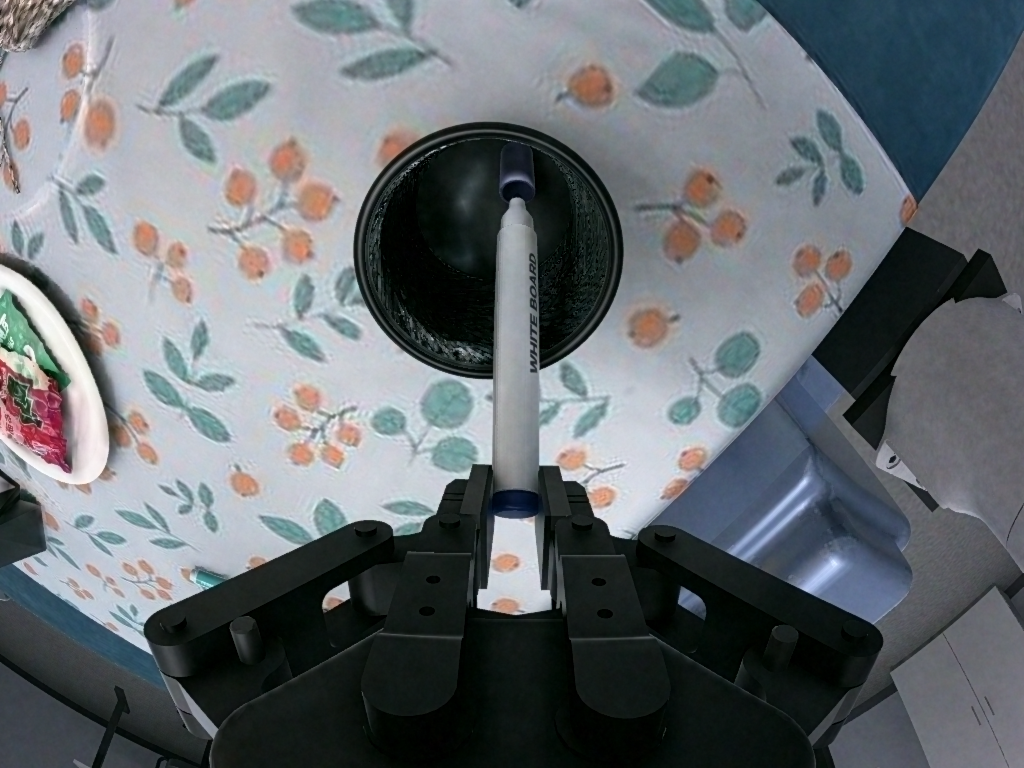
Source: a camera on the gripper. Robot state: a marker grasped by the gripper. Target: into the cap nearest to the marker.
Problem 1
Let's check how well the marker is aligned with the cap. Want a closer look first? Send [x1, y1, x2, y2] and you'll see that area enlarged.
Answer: [440, 120, 570, 250]
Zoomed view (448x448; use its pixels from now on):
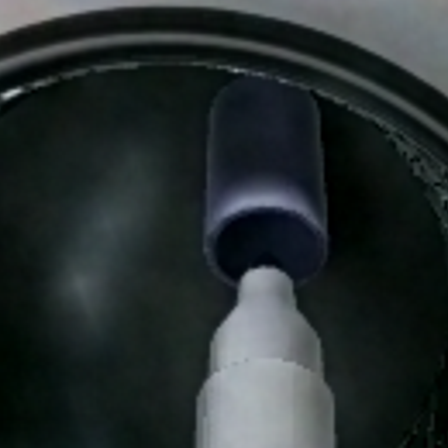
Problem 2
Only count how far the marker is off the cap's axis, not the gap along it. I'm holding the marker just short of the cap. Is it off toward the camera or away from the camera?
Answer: It's off toward the camera.
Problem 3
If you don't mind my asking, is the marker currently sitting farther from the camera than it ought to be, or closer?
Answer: closer
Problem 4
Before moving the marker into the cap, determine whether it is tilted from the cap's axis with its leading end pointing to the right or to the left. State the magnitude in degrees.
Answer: Right, 1°
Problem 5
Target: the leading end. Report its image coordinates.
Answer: [266, 254]
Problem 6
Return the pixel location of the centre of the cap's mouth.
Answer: [266, 250]
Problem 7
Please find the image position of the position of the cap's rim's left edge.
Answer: [213, 251]
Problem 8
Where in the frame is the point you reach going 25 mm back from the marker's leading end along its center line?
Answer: [265, 398]
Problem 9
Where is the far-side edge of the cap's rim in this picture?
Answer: [267, 288]
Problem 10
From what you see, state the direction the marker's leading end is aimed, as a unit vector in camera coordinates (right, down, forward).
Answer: [0.01, -0.89, 0.46]
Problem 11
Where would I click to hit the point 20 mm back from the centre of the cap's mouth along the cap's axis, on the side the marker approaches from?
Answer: [268, 357]
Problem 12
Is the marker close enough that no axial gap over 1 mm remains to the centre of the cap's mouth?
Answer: No
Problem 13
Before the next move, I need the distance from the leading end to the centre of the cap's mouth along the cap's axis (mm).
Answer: 9.1 mm
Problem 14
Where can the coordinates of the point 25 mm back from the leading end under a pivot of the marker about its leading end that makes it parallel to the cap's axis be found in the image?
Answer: [268, 399]
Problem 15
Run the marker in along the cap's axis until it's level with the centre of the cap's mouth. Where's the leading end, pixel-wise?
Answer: [265, 208]
